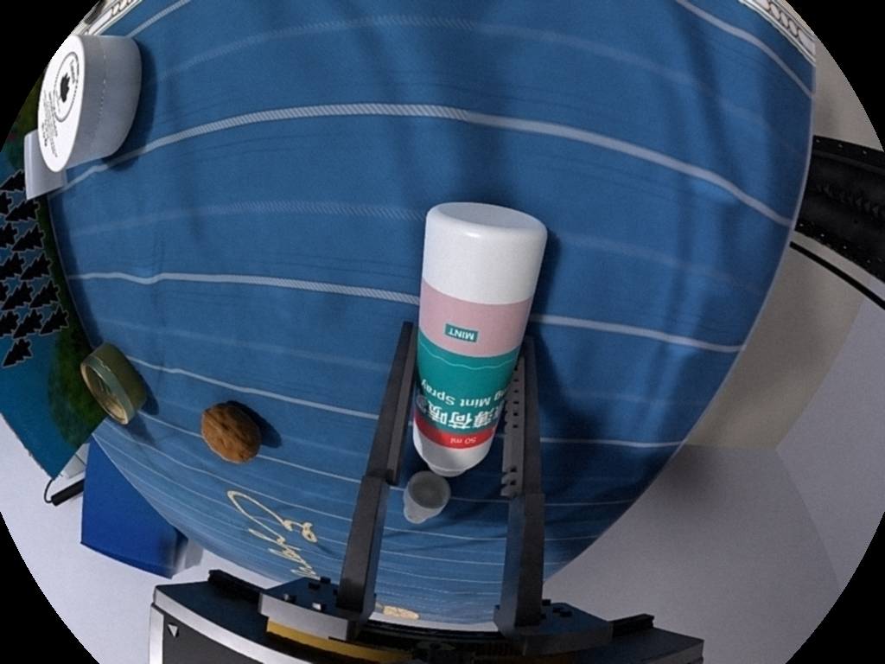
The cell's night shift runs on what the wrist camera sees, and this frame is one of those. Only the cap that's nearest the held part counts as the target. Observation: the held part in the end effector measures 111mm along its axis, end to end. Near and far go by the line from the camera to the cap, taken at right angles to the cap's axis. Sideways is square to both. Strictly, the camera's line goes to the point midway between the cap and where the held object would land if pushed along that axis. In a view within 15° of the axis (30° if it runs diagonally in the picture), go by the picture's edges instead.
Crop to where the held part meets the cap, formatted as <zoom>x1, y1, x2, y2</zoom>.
<zoom>360, 310, 570, 520</zoom>
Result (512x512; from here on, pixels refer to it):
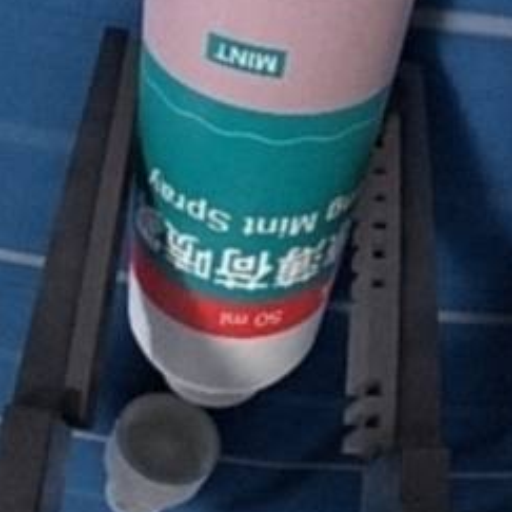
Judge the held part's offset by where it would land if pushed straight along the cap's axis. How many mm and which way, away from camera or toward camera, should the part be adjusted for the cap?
1.6 mm away from the camera.
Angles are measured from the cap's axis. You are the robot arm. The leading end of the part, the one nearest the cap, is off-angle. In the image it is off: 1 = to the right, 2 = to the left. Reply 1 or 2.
1
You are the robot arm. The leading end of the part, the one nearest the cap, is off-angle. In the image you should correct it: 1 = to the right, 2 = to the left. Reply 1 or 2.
2
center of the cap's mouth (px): (168,438)
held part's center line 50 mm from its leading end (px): (247,174)
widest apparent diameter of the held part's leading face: 106 px
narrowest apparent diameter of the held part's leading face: 85 px
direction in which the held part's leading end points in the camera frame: [-0.09, 0.83, 0.55]
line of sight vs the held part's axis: 35 degrees
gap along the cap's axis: 35.2 mm
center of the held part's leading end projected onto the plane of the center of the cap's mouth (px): (166,443)
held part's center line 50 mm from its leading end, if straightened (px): (312,183)
